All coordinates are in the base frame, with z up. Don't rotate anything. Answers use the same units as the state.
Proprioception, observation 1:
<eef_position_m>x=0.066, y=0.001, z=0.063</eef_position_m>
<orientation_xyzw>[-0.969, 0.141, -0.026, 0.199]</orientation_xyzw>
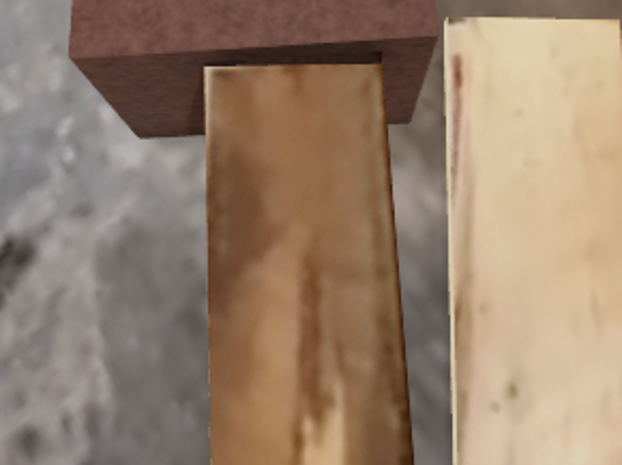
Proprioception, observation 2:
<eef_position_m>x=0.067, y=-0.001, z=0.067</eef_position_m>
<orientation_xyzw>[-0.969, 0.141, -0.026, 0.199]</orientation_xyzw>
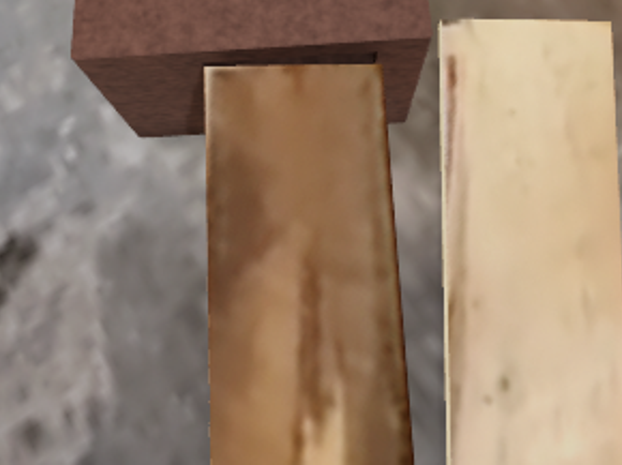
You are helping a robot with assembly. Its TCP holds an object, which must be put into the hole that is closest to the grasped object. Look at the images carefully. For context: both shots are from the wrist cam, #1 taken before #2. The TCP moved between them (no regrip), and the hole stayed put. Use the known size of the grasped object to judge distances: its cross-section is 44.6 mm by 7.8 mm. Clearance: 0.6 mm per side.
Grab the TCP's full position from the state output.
x=0.067, y=-0.001, z=0.067

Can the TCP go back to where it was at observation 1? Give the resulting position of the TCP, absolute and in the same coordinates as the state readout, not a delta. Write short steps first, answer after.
Now at x=0.067, y=-0.001, z=0.067
Move by x=-0.001, y=0.002, z=-0.004
x: 0.067 - 0.001 = 0.066
y: -0.001 + 0.002 = 0.001
z: 0.067 - 0.004 = 0.063
Answer: x=0.066, y=0.001, z=0.063

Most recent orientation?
[-0.969, 0.141, -0.026, 0.199]
